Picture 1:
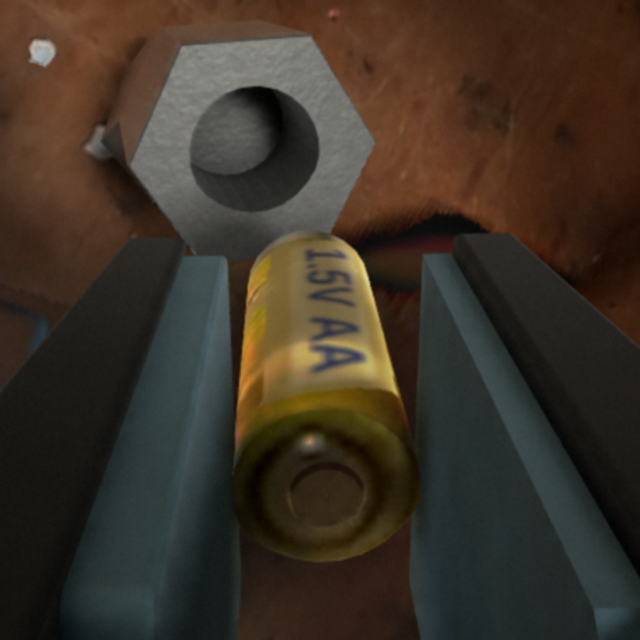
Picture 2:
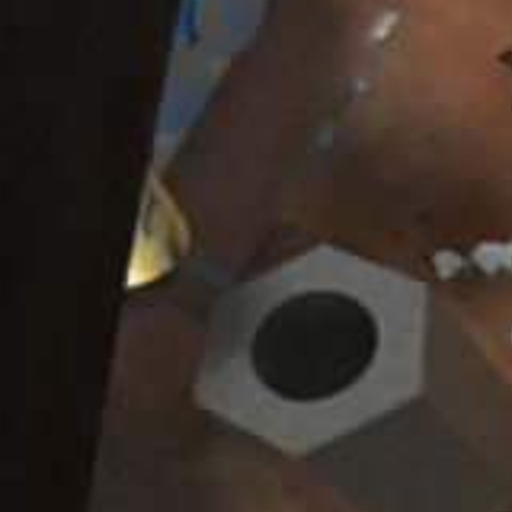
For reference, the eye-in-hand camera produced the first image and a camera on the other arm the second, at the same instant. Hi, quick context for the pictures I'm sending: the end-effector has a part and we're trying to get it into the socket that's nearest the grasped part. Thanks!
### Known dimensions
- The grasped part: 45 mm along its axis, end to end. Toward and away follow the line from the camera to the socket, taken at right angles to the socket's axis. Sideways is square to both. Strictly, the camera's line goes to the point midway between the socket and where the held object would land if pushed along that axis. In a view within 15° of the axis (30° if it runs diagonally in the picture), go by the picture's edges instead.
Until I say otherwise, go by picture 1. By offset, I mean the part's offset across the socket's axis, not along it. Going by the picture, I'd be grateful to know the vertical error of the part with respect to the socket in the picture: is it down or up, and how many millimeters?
Down, 11 mm
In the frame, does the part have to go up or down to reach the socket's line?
It has to go up in the frame.
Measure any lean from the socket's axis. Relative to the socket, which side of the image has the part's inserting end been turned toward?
Right
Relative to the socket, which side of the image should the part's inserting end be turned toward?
Left
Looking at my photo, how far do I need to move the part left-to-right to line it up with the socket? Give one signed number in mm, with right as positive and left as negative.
-1 mm
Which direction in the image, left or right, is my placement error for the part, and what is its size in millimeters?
Right, 1 mm
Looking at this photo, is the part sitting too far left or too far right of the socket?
It's sitting too far right.
